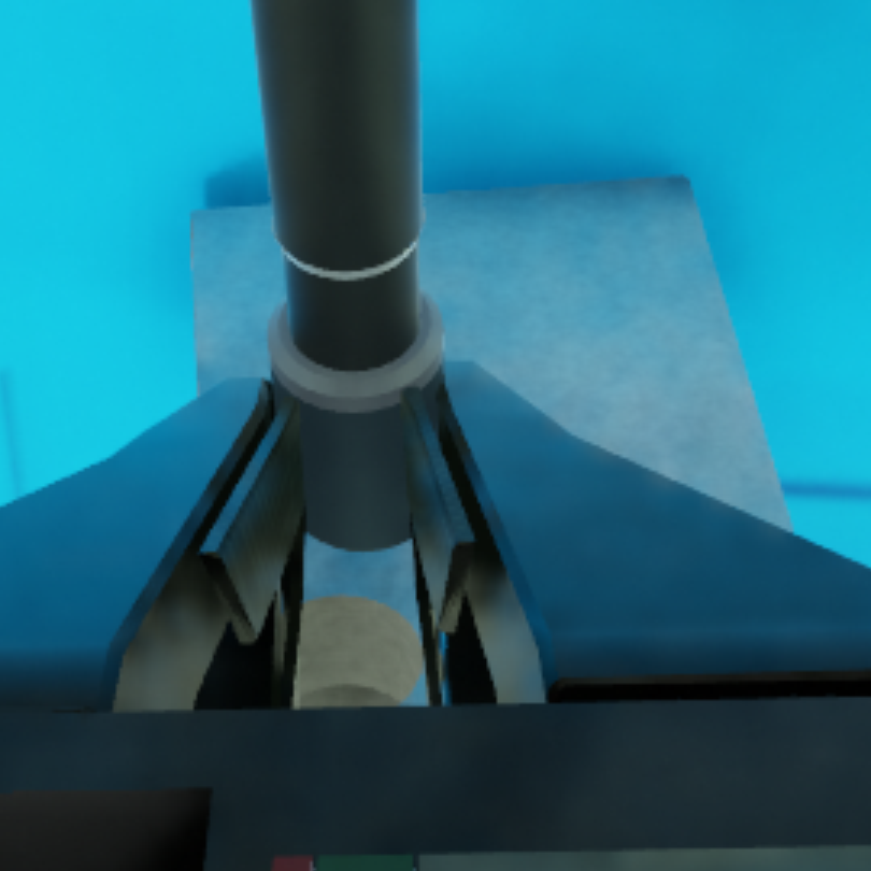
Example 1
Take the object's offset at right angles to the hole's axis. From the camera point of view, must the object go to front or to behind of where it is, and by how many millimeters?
To front, 2.2 mm
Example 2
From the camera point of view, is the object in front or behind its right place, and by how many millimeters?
Behind, 2.2 mm
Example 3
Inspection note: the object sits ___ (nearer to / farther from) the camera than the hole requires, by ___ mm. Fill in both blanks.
Farther from, 2.2 mm
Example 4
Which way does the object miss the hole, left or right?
right
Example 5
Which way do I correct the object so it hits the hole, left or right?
left
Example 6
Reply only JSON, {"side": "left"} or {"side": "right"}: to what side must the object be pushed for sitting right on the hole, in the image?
{"side": "left"}
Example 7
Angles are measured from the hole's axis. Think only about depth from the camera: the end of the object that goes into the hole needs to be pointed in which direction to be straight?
Toward the camera
